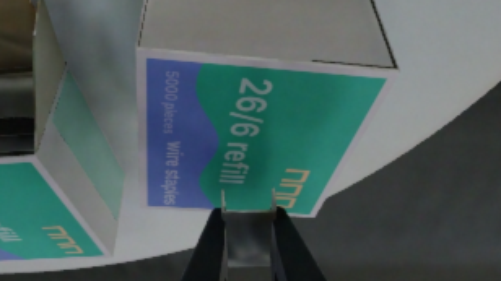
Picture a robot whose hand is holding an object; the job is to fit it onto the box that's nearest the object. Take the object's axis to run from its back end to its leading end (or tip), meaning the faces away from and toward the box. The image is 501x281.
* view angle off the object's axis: 63°
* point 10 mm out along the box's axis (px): (247, 189)
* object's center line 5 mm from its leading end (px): (248, 238)
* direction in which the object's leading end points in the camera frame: [-0.01, -0.72, 0.70]

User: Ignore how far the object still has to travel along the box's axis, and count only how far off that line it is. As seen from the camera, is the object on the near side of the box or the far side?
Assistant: far

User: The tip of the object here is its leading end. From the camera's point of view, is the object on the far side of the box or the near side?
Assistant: The far side
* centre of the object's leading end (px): (248, 219)
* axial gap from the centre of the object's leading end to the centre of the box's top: 11 mm
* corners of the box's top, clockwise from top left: (133, 47), (403, 71), (315, 218), (138, 209)
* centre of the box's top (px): (246, 153)

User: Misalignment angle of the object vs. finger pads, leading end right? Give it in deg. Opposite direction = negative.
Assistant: 0
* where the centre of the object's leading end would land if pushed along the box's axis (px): (246, 182)

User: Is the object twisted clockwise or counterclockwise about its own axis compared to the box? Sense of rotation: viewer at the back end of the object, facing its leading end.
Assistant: counterclockwise

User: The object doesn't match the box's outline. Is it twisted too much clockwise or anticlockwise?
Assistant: anticlockwise

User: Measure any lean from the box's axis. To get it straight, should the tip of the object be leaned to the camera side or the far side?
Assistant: Lean it 2° to the camera side.

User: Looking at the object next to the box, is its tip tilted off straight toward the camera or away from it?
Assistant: Its tip is tilted off away from the camera.
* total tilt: 2°
